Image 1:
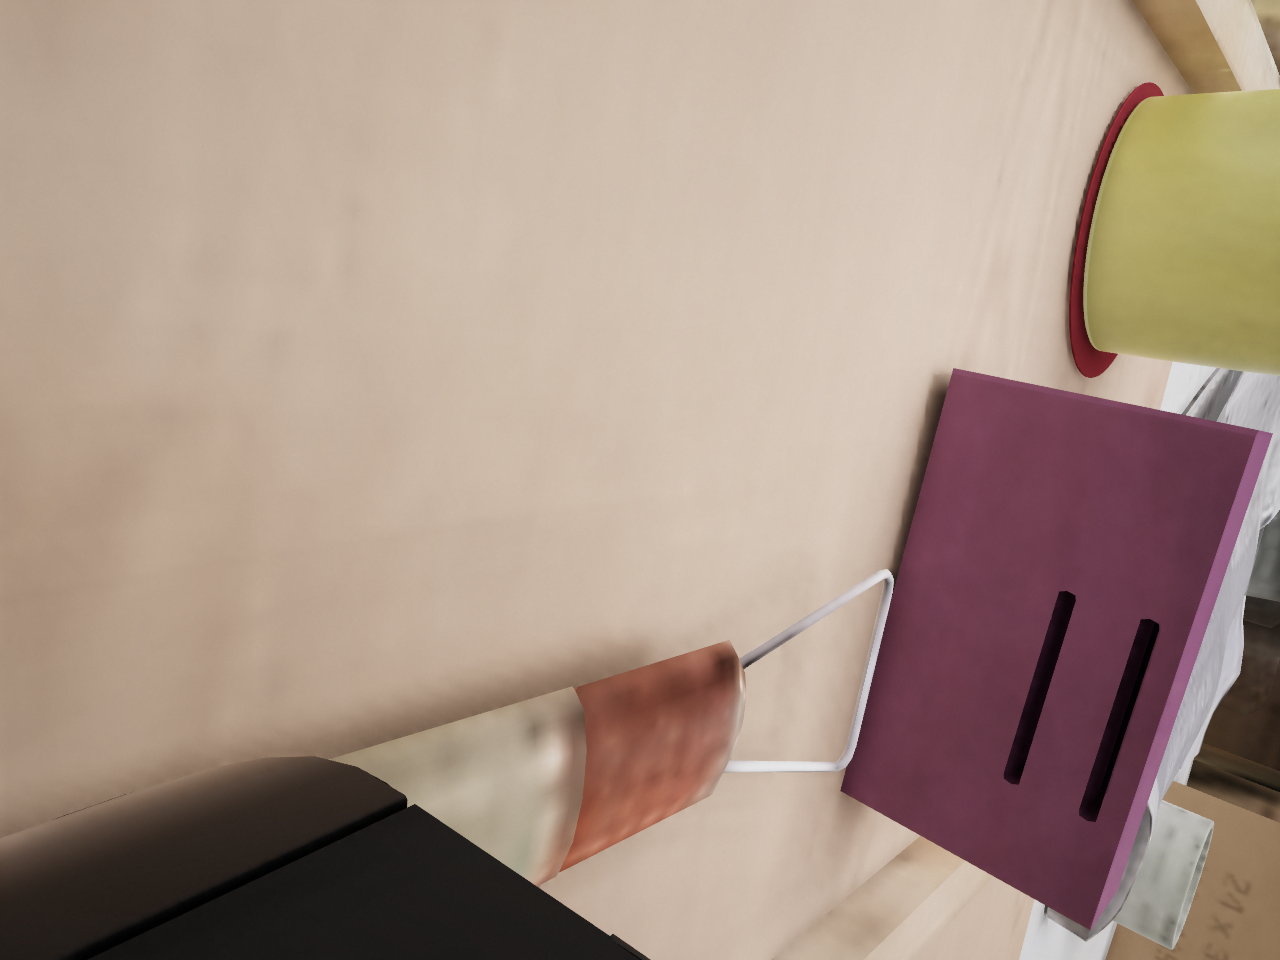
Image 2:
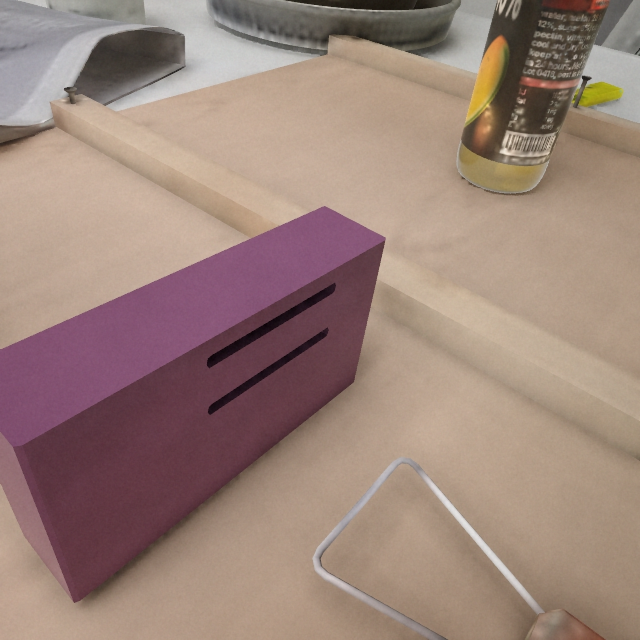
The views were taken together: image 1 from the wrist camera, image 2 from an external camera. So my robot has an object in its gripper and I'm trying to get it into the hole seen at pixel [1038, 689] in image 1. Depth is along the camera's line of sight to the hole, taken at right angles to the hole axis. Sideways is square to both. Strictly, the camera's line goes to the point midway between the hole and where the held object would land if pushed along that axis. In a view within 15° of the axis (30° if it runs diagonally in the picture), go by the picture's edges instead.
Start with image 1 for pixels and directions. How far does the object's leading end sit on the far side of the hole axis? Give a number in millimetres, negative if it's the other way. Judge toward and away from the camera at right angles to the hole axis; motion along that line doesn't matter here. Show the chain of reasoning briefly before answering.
Image 1: leading end at (871, 667), hole at (1038, 689)
Image 2: leading end at (357, 501), hole at (274, 367)
Let g be the gap along the axis, d the offset away from image 1's camera, and s the offset downward in image 1
s ≈ -18.3 mm
In image 1 it looks 23.7 mm out along the axis: 0.35 g + 0.93 d + 0.11 s = 23.7
In image 2 it looks 38.8 mm out along the axis: 0.88 g + 0.46 d - 0.09 s = 38.8
Solving: g = 34.6 mm, d = 14.6 mm
Answer: 14.6
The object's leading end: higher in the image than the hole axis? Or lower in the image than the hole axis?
higher
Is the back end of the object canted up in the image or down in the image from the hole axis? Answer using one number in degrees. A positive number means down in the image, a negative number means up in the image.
1
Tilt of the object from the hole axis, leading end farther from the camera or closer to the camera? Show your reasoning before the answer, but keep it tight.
Leading end at (871, 667)
50 mm back along its center line: (722, 732)
If it were straight, that would be at (731, 722)
The difference has a component of 12.6 px farther from the camera
At about 4.91 px/mm, that's 12.6 / 4.91 = 2.6 mm
Its back end leans asin(2.6 / 50) = 3° that way, so its leading end points closer to the camera
Answer: closer
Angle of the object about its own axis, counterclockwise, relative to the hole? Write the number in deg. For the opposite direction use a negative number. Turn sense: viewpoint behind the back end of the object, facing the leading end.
1
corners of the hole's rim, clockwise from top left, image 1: (1059, 588), (1077, 594), (1018, 787), (1001, 779)
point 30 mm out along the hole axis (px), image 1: (990, 719)
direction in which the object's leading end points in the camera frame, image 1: [0.67, -0.05, 0.74]
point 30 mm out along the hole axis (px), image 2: (361, 432)
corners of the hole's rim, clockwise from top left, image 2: (207, 406), (329, 326), (327, 335), (207, 416)
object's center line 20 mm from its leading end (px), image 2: (421, 551)
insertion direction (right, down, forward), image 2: [-0.75, -0.49, 0.45]
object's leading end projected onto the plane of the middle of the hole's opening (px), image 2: (265, 426)
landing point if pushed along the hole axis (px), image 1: (938, 641)
